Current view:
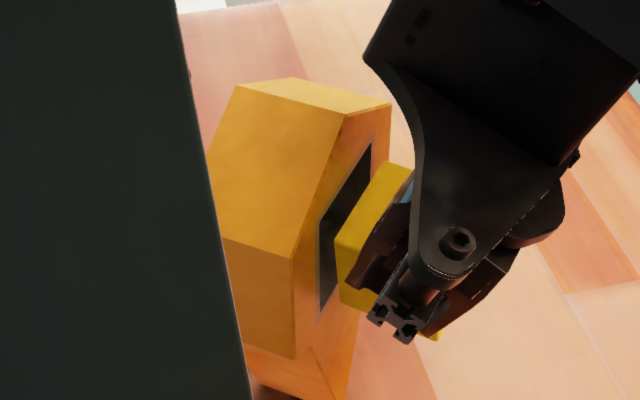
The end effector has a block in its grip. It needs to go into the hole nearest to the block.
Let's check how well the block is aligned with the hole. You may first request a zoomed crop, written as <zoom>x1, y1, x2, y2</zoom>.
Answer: <zoom>150, 0, 490, 340</zoom>
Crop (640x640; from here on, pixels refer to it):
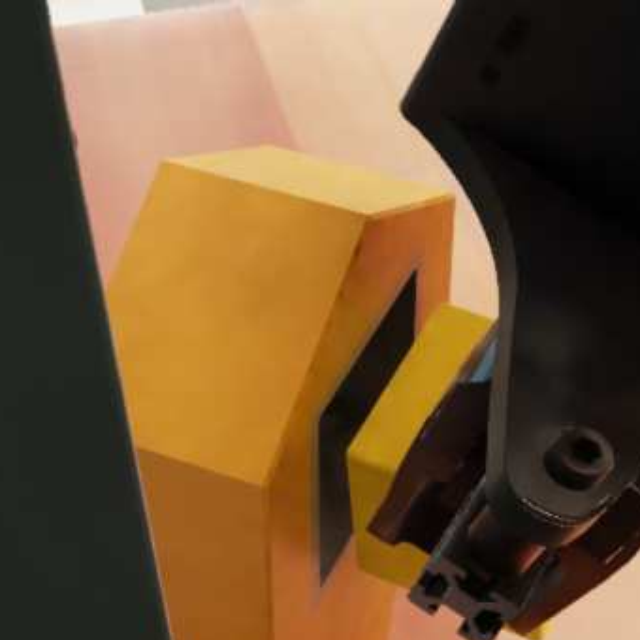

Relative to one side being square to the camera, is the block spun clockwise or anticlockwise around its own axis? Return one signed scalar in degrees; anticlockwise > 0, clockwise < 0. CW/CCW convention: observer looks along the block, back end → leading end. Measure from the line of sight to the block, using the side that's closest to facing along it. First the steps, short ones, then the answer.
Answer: Across its leading end, its midline runs from (349, 514) to (441, 362)
Square to the camera, that would run from (360, 533) to (433, 339)
So it's rolled about 33° clockwise
So: -33

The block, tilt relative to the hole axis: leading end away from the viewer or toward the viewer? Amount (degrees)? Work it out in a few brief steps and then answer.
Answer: Leading end at (396, 436)
10 mm back along its center line: (460, 460)
If it were straight, that would be at (462, 456)
The difference has a component of 0.6 px toward the viewer
At about 1.56 px/mm, that's 0.6 / 1.56 = 0.4 mm
Its back end leans asin(0.4 / 10) = 2° that way, so its leading end points away from the viewer
So: Away, 2°

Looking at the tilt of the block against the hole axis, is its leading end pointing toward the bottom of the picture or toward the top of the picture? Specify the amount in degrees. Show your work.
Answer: Leading end at (396, 436)
10 mm back along its center line: (460, 460)
If it were straight, that would be at (462, 456)
The difference has a component of 4.6 px toward the bottom of the picture
At about 7.13 px/mm, that's 4.6 / 7.13 = 0.6 mm
Its back end leans asin(0.6 / 10) = 3° that way, so its leading end points toward the top of the picture
So: Up, 3°

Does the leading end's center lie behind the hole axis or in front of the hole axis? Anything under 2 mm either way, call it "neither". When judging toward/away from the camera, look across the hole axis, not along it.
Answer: Behind

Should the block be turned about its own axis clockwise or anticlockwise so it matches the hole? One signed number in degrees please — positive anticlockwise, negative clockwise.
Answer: -10

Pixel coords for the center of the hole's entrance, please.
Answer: (368, 428)

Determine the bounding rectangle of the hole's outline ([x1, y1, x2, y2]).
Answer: [318, 265, 417, 590]

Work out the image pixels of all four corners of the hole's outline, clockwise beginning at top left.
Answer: (417, 265), (410, 435), (319, 590), (318, 419)

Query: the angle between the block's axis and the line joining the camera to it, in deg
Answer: 73°

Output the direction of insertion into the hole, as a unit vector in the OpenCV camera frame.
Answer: [-0.91, -0.27, 0.30]

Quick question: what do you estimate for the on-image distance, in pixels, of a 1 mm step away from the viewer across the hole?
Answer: 1.9

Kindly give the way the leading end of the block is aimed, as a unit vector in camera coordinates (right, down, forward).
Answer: [-0.88, -0.33, 0.34]

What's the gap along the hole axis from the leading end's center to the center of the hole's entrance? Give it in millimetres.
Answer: 3.6 mm

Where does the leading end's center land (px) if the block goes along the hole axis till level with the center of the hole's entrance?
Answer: (373, 429)

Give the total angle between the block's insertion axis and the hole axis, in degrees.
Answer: 4°
